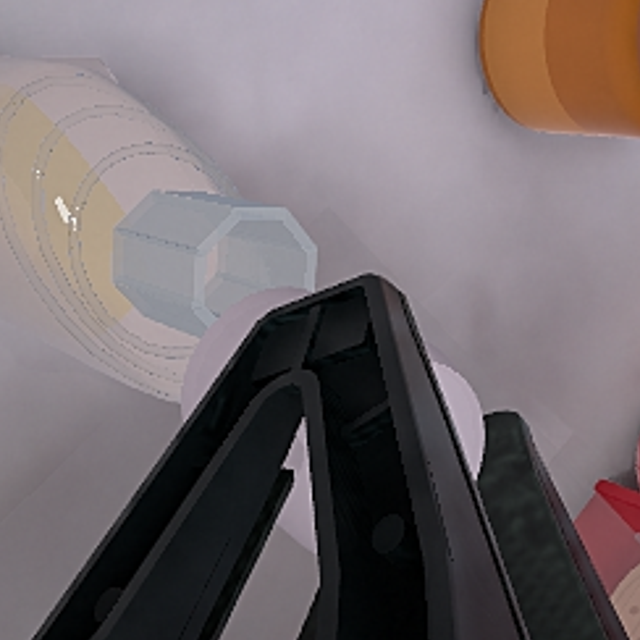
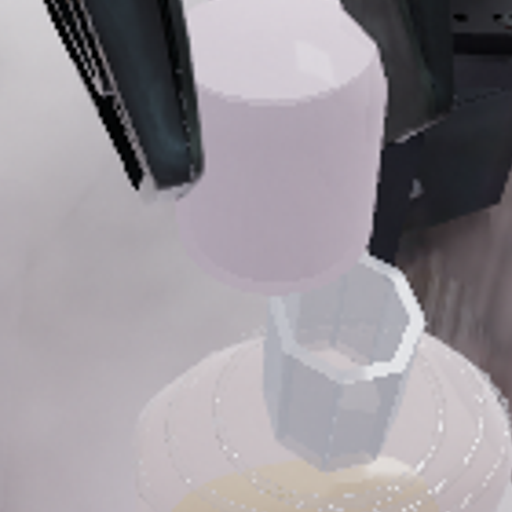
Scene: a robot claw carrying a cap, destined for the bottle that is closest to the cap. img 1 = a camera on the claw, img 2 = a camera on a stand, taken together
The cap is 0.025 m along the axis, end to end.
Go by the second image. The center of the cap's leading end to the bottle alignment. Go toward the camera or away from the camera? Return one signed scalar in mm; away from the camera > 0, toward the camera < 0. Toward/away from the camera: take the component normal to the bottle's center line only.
-5
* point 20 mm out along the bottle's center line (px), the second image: (368, 182)
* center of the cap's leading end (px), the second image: (273, 214)
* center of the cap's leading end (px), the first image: (273, 384)

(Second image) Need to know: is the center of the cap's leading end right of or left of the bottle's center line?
left
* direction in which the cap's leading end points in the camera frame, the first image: [-0.58, -0.20, 0.79]
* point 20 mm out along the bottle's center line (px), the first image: (367, 308)
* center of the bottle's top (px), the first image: (256, 277)
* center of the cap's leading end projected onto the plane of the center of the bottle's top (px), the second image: (271, 254)

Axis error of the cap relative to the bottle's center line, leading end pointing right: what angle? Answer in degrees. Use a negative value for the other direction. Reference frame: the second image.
+4

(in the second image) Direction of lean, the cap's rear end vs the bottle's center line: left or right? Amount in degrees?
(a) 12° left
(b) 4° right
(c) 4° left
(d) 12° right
c
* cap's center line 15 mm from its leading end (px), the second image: (272, 105)
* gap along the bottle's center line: 7 mm
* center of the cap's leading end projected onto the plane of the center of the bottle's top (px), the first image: (238, 369)

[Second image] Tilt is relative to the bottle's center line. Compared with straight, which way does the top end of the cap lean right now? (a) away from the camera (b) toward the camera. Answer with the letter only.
a

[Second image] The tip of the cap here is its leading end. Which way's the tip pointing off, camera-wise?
Toward the camera.
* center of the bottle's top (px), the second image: (345, 308)
